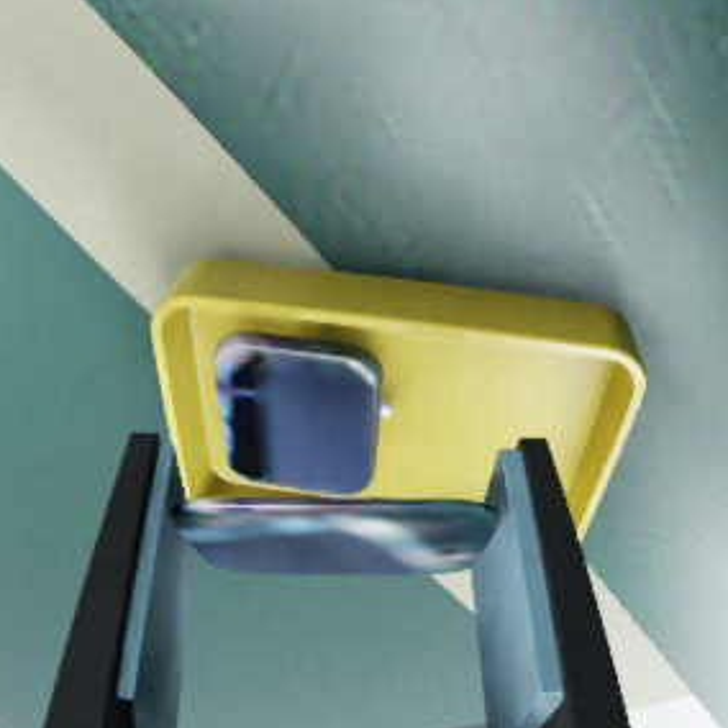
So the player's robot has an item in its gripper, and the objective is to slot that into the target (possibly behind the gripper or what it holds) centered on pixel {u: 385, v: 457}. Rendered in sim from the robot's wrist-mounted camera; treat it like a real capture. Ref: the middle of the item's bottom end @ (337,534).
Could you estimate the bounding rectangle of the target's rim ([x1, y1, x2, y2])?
[155, 301, 645, 572]

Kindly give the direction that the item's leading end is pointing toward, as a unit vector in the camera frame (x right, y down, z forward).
[0.03, -0.87, 0.49]

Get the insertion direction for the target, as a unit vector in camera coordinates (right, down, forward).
[0.18, -0.64, 0.74]

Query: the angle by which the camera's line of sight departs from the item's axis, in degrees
73.6

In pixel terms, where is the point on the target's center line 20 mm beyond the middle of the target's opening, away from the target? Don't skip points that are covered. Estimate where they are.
(372,536)

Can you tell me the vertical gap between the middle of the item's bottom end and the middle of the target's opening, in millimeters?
35

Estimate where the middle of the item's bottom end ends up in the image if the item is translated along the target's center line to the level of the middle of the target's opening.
(369,381)

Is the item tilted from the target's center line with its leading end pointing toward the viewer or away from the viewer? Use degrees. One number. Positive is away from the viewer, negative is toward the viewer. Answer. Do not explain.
-19.1

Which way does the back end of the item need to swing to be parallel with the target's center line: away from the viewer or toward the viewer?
toward

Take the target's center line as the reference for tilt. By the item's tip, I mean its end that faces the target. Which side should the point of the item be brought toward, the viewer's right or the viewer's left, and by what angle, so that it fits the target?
The viewer's right, 9.3°

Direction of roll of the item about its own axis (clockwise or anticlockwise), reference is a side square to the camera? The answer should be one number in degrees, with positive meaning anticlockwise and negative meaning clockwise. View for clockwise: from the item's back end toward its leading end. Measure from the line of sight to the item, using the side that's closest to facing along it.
4.2

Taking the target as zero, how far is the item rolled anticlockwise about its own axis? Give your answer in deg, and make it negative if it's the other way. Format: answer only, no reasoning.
3.4

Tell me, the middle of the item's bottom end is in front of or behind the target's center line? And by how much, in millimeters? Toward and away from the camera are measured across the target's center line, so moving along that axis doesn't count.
20 mm in front

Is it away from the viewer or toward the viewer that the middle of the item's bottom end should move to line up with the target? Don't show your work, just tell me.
away

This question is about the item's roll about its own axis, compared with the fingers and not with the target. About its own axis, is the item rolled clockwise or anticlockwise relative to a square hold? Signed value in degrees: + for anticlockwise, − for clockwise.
5.2
